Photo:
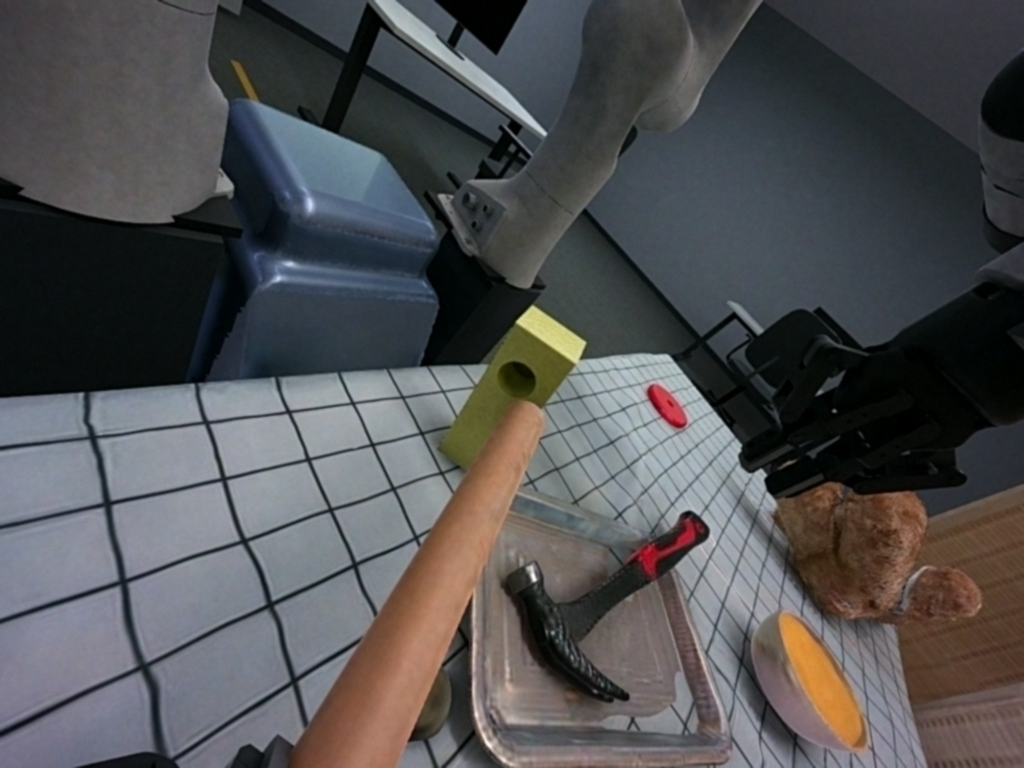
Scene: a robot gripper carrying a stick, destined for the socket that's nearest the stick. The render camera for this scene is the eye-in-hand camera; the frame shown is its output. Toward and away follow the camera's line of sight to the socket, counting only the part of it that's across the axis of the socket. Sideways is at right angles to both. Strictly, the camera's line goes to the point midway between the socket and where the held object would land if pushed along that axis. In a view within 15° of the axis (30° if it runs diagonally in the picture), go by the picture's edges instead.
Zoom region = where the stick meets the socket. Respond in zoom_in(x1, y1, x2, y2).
zoom_in(420, 340, 630, 550)
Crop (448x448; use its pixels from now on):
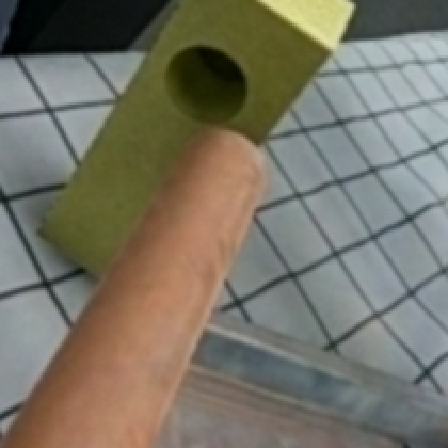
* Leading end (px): (224, 166)
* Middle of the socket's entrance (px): (205, 85)
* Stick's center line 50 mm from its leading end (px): (171, 266)
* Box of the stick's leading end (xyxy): [182, 127, 268, 203]
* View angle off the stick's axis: 36°
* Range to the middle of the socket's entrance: 28.4 cm
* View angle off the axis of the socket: 31°
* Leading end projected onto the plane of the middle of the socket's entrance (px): (247, 125)
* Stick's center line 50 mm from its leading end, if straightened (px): (170, 263)
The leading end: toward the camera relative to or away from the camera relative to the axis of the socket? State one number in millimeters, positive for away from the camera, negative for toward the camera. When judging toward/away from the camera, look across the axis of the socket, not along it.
4.4
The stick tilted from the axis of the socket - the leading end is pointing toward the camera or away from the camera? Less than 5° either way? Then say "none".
none
